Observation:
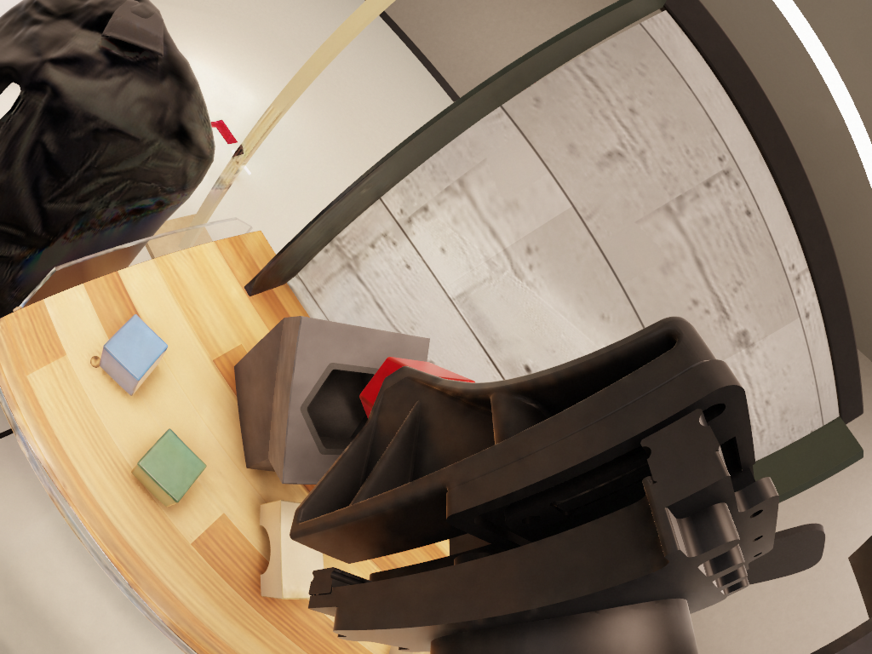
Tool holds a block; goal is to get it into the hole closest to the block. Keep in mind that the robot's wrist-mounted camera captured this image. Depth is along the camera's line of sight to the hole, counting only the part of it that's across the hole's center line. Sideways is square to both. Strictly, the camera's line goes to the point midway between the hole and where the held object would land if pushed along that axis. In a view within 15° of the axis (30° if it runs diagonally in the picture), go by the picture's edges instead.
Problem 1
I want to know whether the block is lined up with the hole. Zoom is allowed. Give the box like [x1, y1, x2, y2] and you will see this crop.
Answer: [270, 250, 490, 470]
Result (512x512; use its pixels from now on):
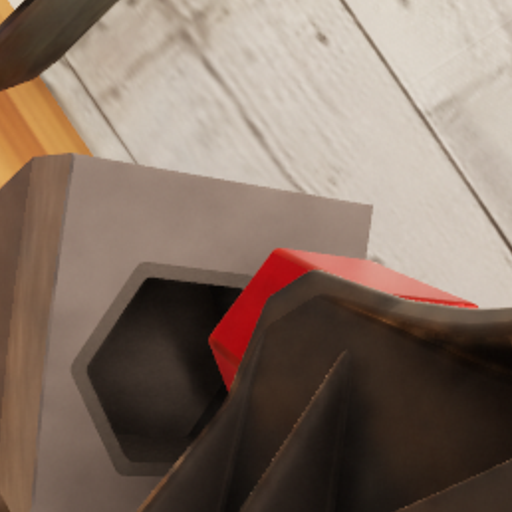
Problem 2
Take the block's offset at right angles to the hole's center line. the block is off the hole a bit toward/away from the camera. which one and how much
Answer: away, 10.6 mm
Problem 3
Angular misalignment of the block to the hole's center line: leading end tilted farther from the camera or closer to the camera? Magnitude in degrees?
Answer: 2° farther
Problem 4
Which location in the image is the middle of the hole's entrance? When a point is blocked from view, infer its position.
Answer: (186, 373)
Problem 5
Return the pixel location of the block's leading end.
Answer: (307, 343)
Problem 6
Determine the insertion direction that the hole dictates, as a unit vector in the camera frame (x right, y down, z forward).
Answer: [-0.55, 0.00, 0.84]
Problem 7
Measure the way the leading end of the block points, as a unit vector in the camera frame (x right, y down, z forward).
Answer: [-0.47, -0.11, 0.87]
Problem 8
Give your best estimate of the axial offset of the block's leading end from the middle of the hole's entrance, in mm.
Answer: 25.1
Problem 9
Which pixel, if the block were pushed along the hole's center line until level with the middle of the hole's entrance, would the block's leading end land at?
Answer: (254, 325)
